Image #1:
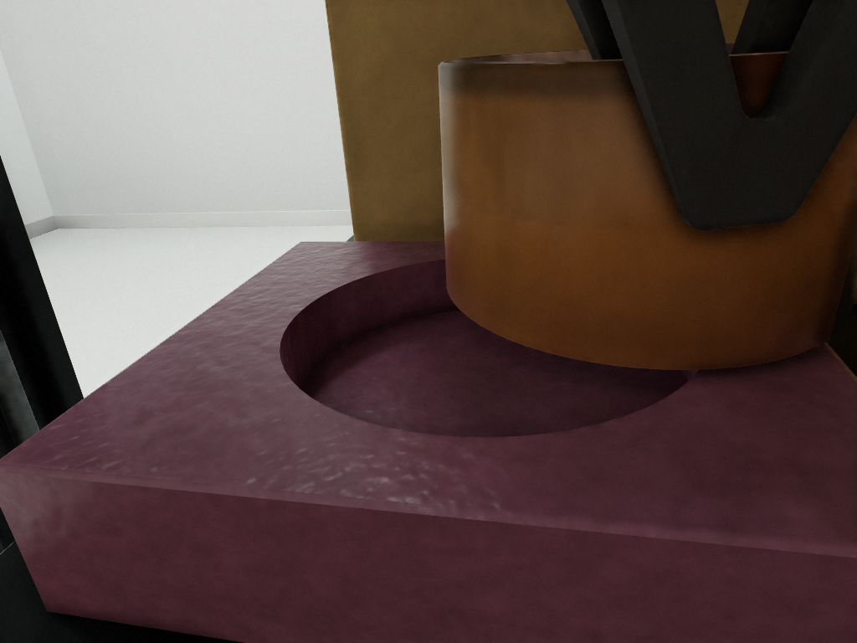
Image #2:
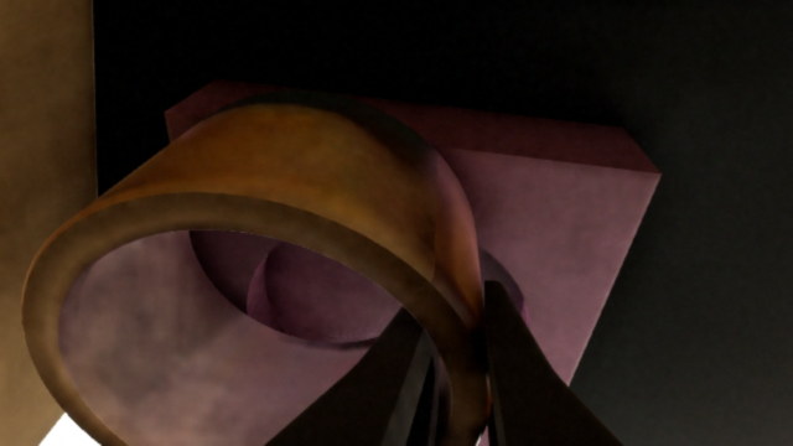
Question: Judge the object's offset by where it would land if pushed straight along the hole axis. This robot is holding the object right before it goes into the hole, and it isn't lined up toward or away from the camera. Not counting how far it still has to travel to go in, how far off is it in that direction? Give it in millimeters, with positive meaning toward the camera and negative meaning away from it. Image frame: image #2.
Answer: +26.6 mm

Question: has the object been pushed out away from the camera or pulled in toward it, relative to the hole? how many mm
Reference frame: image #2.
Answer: pulled in toward the camera, 26.6 mm

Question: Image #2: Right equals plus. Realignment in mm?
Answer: 25.0 mm

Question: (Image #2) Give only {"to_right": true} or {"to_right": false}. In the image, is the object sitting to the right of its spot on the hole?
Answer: {"to_right": false}

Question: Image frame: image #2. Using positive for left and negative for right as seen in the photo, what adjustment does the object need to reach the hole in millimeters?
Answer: -25.0 mm
